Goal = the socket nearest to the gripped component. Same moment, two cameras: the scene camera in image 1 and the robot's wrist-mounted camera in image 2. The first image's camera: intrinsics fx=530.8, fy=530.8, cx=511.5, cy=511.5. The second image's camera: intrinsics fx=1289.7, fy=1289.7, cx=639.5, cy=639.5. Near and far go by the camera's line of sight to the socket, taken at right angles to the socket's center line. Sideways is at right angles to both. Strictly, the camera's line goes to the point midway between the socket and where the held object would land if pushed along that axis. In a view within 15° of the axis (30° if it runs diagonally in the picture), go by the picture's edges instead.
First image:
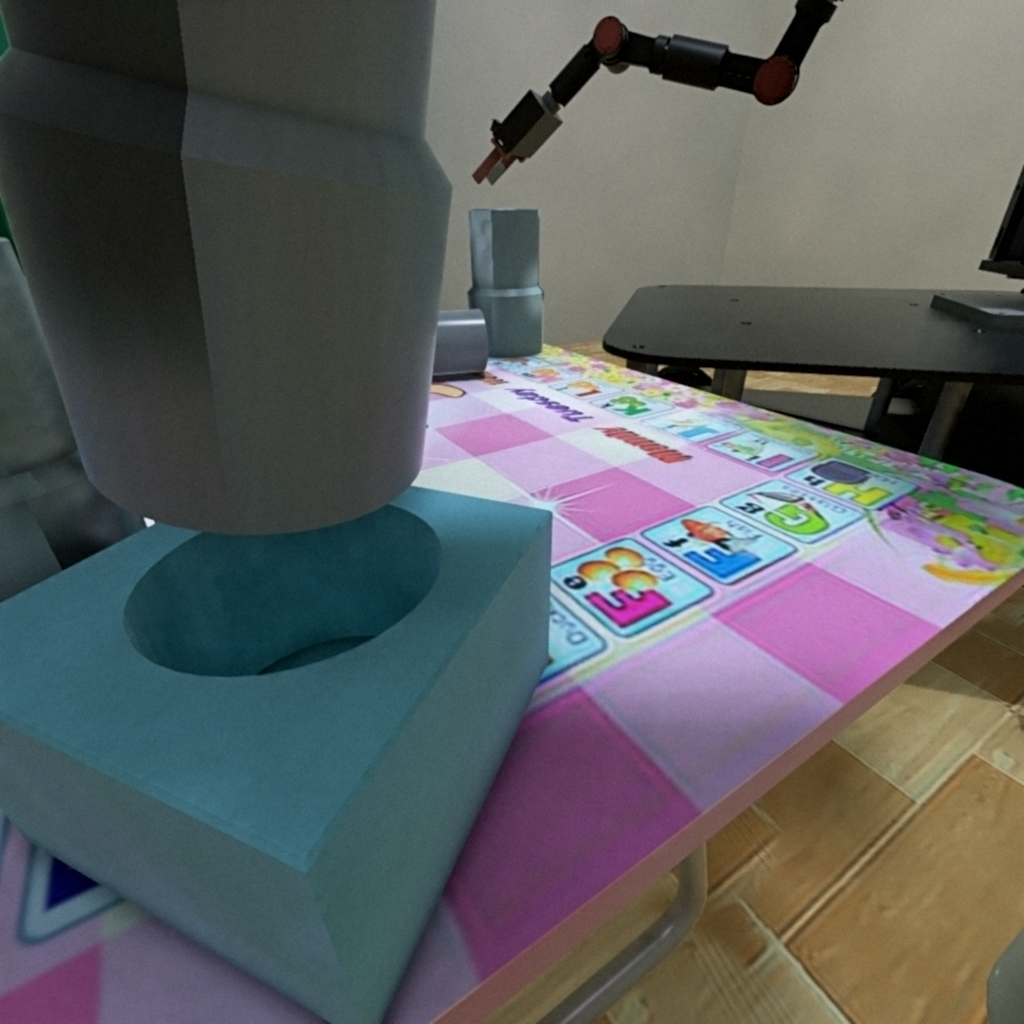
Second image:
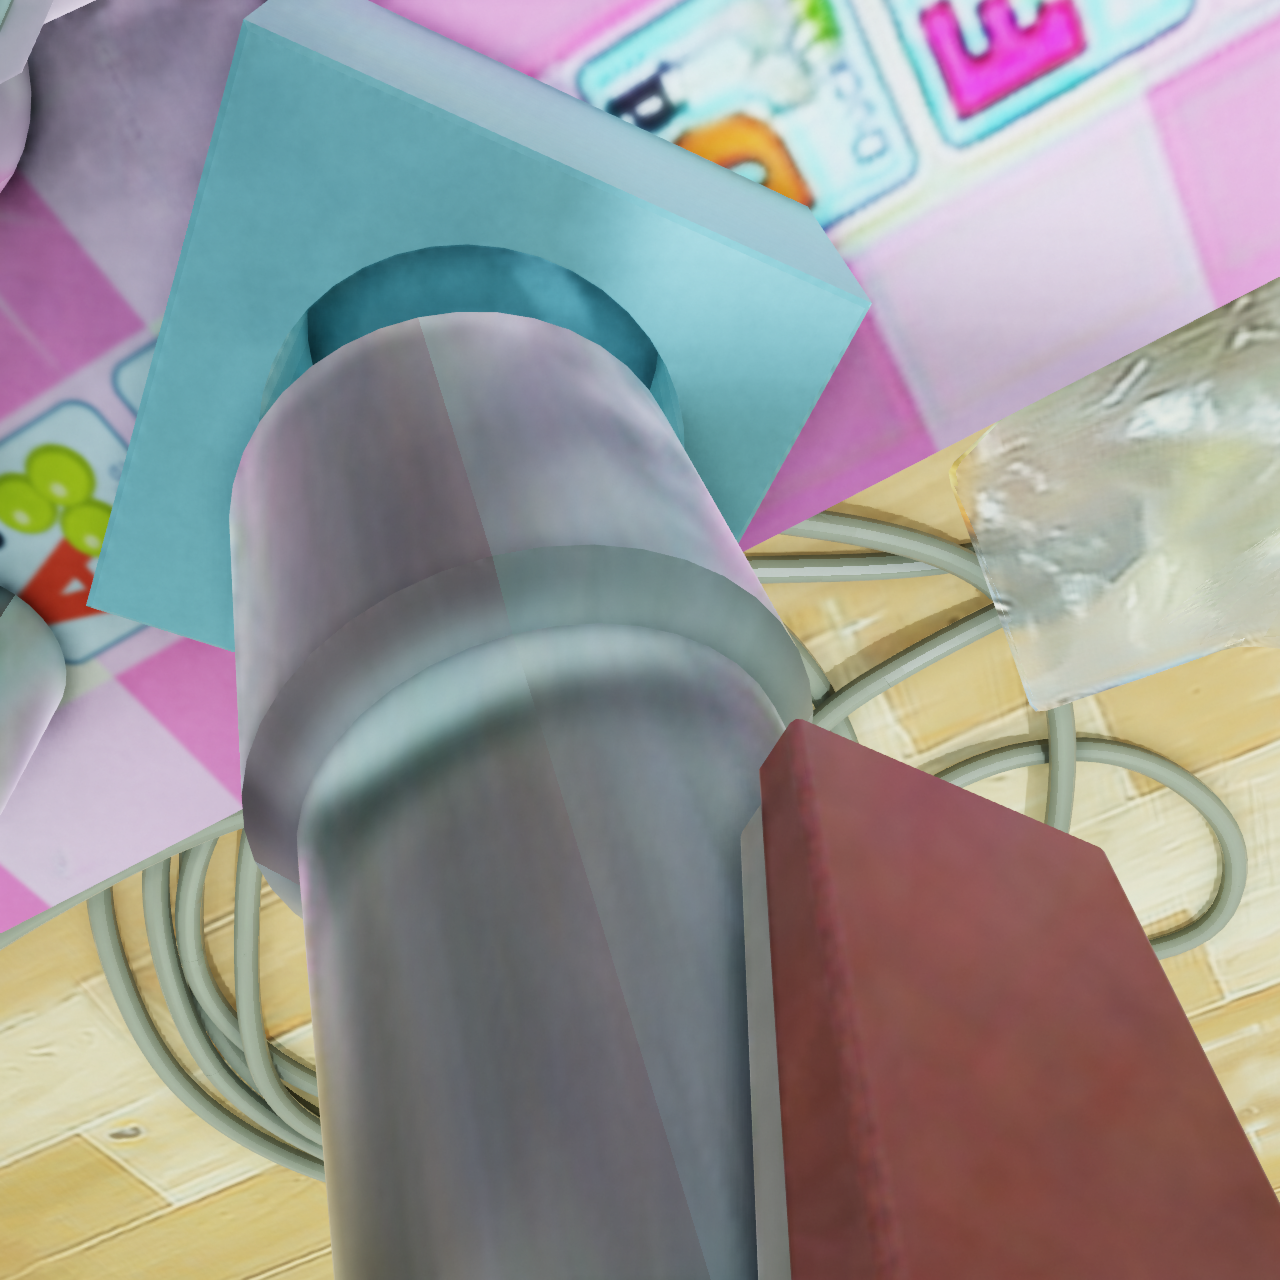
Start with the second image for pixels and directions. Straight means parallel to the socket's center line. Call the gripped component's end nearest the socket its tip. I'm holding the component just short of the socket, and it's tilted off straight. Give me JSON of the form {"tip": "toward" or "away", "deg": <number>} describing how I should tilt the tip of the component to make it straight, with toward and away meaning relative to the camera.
{"tip": "away", "deg": 4}

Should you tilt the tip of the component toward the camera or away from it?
away

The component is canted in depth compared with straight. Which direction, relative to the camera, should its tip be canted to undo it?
Away from the camera

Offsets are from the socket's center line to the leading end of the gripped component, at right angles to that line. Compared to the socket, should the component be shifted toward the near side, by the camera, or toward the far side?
Toward the far side, 2 mm.

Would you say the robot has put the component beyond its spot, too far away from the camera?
No

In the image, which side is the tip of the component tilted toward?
Left

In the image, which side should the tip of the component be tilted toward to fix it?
Right
